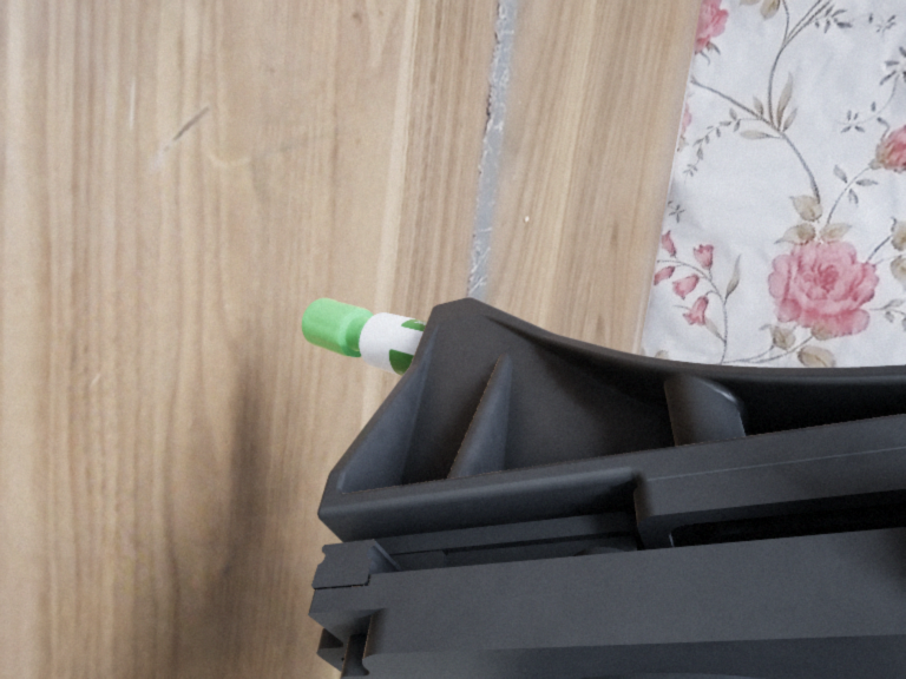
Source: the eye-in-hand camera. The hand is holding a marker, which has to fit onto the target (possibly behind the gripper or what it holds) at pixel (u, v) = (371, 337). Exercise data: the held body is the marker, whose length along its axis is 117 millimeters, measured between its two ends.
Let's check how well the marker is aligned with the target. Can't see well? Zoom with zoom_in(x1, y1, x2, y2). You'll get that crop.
zoom_in(330, 280, 450, 400)
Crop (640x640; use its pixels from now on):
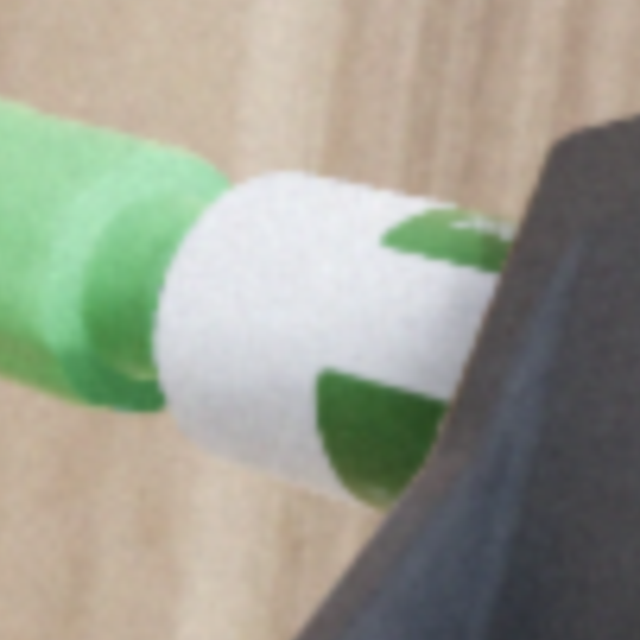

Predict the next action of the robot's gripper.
Move the marker 3 mm away from the camera. Then push it straight on.
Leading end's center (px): (267, 319)
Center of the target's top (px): (220, 305)
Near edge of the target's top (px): (153, 284)
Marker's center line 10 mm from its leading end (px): (385, 350)
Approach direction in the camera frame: [-0.72, -0.20, 0.67]
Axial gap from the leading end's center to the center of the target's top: 8 mm
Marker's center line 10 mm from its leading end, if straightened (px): (383, 354)
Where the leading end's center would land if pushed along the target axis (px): (181, 292)
